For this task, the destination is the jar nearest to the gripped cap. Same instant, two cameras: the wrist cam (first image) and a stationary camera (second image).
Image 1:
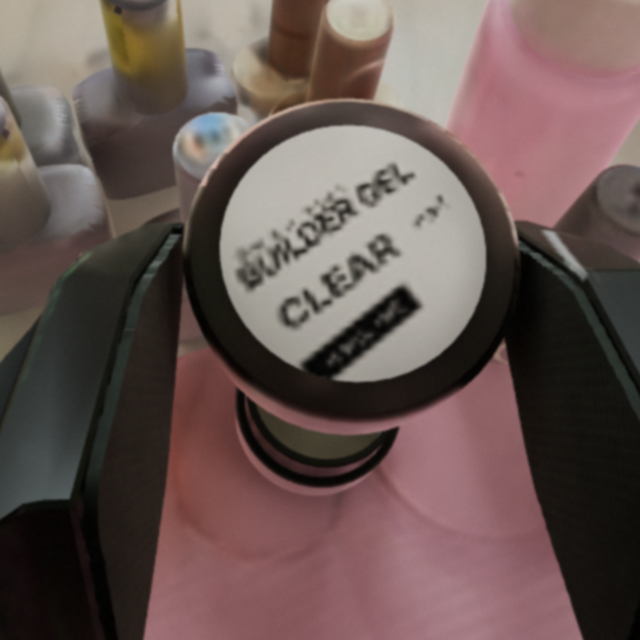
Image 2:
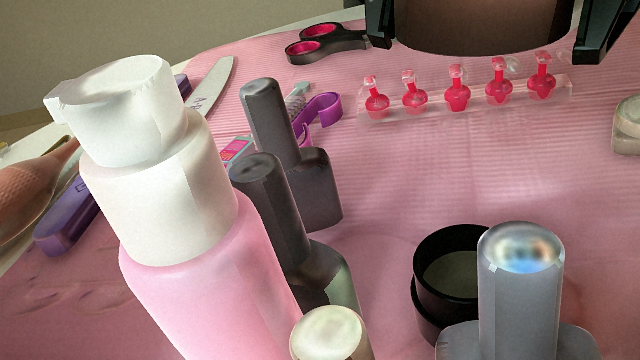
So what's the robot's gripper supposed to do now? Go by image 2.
Swing the gripped cap's top 5° left and 5° closer to the camera, pivoting on its bottom. Shift the gripped cap 6.7 mm left and 2.4 mm closer to the camera. Then slide it straight on.
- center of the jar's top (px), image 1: (324,384)
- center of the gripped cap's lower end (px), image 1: (343,282)
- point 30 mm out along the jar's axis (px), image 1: (343,343)
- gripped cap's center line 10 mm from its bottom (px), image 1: (350,261)
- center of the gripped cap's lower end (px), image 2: (478,29)
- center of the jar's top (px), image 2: (466,259)
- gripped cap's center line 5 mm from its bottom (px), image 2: (479,6)
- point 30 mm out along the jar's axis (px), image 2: (459,183)
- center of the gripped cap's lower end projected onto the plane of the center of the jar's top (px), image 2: (488,253)
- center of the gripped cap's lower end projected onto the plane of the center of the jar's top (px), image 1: (298,406)

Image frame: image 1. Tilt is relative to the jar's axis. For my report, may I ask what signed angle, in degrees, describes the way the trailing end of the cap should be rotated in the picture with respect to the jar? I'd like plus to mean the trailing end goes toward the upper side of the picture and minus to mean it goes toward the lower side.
+7°
